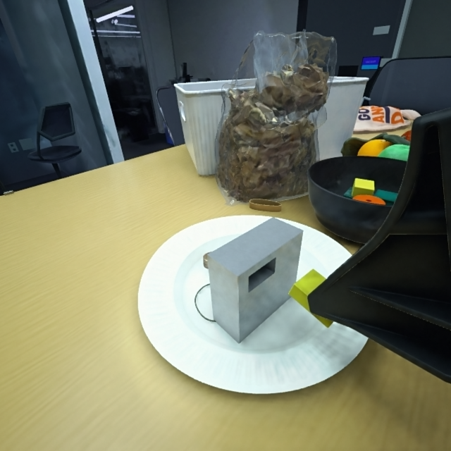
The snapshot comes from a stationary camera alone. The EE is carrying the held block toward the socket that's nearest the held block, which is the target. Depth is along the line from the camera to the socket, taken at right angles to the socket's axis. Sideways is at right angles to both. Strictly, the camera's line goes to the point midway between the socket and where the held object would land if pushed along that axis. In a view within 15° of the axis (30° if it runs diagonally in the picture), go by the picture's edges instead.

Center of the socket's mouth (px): (262, 274)
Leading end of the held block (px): (300, 280)
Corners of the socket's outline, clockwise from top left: (248, 276), (276, 256), (274, 272), (248, 293)
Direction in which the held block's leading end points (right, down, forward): [-0.67, -0.56, 0.49]
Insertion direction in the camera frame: [-0.67, -0.37, 0.64]
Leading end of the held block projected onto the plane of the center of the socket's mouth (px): (270, 262)
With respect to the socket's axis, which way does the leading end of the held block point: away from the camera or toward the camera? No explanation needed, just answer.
Toward
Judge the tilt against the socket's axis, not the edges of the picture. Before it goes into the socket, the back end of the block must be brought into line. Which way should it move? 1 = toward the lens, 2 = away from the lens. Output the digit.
1
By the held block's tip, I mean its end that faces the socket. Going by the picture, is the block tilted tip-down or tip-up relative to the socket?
tip-up
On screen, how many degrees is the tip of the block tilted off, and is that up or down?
9°, up
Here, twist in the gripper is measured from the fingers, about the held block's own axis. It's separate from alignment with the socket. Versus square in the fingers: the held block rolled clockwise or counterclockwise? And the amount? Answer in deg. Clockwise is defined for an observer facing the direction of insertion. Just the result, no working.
0°
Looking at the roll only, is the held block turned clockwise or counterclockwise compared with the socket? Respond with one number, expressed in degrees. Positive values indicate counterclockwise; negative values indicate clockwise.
-7
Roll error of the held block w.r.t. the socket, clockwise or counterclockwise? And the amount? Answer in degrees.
Clockwise, 7°
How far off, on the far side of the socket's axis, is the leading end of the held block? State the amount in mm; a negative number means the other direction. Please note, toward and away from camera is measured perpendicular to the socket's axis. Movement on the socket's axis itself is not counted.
1.4
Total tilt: 14°
